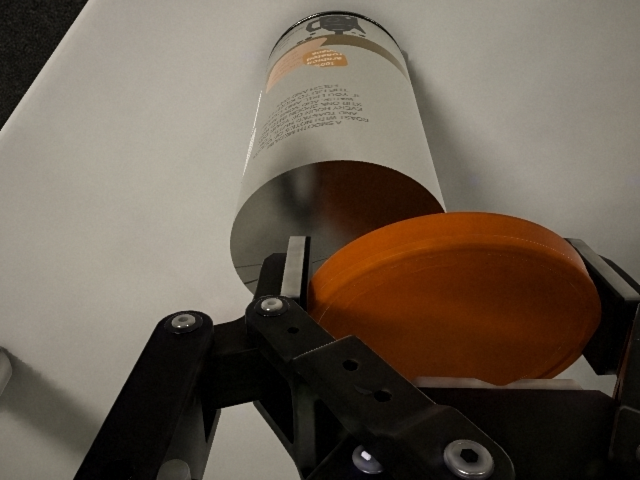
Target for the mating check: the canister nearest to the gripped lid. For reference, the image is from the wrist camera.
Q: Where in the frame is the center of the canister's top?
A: (340, 254)

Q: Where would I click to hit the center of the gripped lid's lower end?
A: (440, 313)

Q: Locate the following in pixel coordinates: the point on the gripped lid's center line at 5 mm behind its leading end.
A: (443, 328)

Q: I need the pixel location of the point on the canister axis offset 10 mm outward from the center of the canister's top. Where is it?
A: (341, 275)

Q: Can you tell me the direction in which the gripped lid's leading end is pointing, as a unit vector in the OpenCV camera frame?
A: [0.00, -0.72, 0.70]

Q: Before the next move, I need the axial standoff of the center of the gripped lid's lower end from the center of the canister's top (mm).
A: 31.8 mm

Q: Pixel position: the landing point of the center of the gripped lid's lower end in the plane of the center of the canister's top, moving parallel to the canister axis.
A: (424, 237)

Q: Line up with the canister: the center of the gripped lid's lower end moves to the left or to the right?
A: Left

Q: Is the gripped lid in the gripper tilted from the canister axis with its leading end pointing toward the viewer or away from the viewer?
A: Toward

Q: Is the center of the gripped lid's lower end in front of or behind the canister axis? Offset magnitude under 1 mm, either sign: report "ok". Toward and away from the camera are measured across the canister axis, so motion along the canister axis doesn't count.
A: In front
